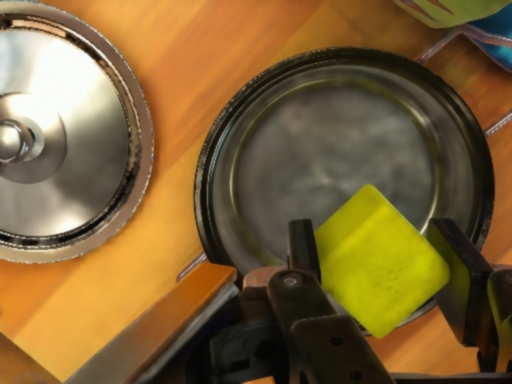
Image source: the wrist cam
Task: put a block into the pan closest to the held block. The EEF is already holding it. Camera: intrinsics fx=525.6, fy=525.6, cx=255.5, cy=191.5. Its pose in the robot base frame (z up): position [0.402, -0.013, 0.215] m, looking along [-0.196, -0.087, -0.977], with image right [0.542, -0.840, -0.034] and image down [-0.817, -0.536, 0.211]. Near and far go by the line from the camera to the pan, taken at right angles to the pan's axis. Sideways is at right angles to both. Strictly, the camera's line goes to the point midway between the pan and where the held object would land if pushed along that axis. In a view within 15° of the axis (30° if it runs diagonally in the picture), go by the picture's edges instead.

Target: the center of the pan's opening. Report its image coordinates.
[342, 201]

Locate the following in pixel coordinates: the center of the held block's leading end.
[365, 241]

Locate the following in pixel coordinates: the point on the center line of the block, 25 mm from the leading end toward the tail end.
[380, 270]

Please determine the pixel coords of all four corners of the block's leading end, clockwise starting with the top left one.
[302, 241], [367, 180], [428, 241], [362, 299]

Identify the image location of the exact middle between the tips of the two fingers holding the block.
[368, 241]

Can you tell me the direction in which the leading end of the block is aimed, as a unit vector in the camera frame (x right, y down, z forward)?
[0.03, -0.23, 0.97]

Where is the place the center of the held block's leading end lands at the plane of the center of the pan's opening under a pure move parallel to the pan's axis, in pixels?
[362, 235]

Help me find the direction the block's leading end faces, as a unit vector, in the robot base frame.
[0.02, 0.01, -1.00]

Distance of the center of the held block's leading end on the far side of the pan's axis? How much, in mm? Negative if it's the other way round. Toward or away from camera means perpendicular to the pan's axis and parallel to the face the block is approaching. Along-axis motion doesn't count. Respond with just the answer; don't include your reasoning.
13.8

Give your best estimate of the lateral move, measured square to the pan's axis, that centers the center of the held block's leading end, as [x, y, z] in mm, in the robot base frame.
[6.2, 12.4, 0.0]

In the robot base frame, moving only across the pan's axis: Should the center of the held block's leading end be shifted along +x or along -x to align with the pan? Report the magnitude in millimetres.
+x, 6.2 mm

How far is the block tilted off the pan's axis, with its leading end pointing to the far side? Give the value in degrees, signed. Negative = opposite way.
-1

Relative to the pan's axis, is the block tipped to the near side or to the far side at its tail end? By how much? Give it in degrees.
Far side, 1 deg

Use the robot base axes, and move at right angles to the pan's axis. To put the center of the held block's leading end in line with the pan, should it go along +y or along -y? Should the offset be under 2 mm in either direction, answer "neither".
+y
